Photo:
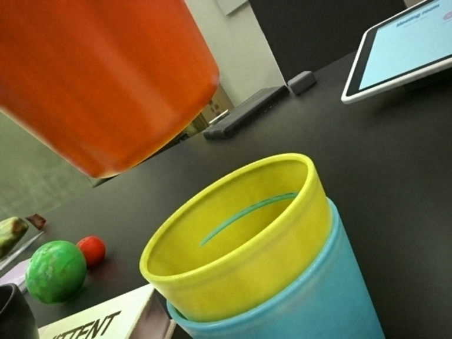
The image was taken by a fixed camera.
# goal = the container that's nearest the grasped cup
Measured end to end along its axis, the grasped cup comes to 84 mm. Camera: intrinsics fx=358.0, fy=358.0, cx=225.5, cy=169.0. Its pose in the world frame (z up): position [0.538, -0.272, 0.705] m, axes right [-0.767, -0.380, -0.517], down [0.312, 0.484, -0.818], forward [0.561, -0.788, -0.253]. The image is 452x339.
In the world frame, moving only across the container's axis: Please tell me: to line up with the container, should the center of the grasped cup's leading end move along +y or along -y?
-y
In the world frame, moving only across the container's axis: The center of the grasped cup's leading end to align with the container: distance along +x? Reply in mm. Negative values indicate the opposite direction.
2
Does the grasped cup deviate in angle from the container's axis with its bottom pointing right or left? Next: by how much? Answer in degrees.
6 degrees right
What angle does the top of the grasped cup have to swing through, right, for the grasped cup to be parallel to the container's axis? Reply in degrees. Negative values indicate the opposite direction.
6
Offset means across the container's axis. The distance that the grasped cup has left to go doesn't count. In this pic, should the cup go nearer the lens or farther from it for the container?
Farther
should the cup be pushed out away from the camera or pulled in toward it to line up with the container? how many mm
pushed out away from the camera, 7 mm
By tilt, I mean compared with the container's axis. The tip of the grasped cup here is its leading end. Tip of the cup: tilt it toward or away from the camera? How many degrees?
Toward, 8°
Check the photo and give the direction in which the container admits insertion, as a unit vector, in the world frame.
[0.00, 0.00, -1.00]
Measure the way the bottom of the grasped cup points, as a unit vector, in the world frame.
[0.00, -0.18, -0.98]
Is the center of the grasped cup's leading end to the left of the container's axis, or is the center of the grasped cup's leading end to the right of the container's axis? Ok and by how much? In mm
3 mm left
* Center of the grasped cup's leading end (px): x=160, y=128
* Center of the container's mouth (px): x=222, y=207
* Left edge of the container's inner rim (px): x=143, y=260
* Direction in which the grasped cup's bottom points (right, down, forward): [0.57, 0.72, 0.39]
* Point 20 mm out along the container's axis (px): x=195, y=166
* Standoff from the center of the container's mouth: 39 mm
